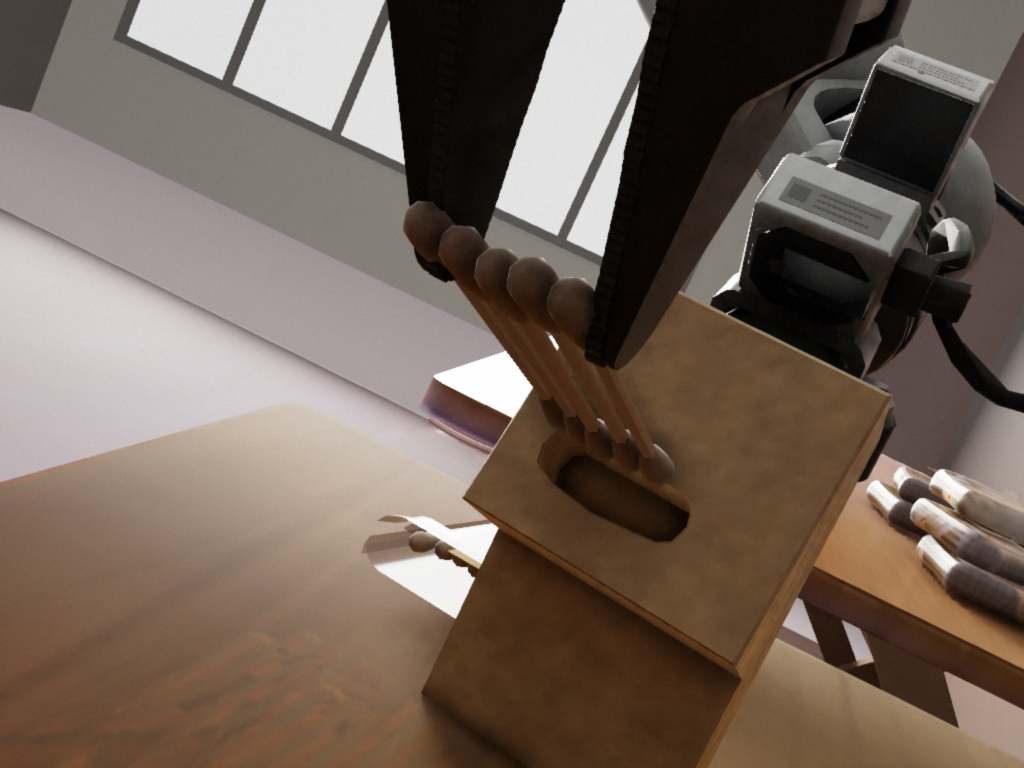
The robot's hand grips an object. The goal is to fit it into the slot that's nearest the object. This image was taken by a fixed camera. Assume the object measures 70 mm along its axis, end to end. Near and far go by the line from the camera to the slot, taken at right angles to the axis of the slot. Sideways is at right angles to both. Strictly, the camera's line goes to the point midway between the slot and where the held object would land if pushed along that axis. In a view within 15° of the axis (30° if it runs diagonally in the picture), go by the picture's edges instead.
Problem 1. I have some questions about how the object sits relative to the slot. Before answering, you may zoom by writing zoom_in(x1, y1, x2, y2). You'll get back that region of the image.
zoom_in(310, 220, 760, 670)
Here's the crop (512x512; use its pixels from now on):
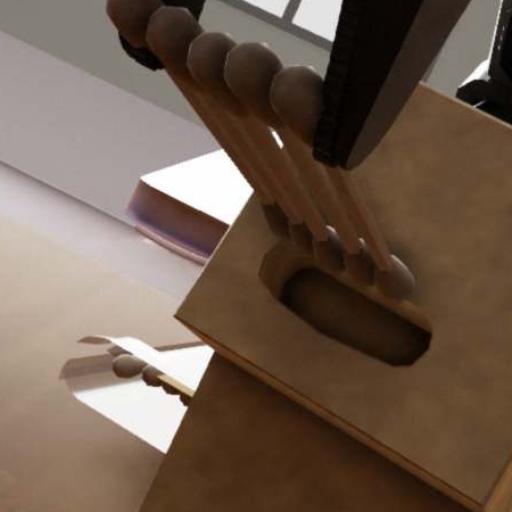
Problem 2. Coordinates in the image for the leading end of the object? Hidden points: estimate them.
(344, 262)
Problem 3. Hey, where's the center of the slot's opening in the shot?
(341, 304)
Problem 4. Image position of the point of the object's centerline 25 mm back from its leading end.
(308, 205)
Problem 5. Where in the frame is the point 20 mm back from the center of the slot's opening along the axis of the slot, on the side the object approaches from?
(316, 263)
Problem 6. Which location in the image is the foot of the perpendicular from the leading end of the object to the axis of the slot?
(340, 302)
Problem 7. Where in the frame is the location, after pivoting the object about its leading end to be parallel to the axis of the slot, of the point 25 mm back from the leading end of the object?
(312, 203)
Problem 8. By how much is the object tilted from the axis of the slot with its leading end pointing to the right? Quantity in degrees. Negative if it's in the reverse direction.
+1
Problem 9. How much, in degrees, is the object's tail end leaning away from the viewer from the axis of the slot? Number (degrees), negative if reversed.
0
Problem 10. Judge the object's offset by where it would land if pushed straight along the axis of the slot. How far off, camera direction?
4 mm too far from the camera.
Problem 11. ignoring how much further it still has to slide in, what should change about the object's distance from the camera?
make it closer
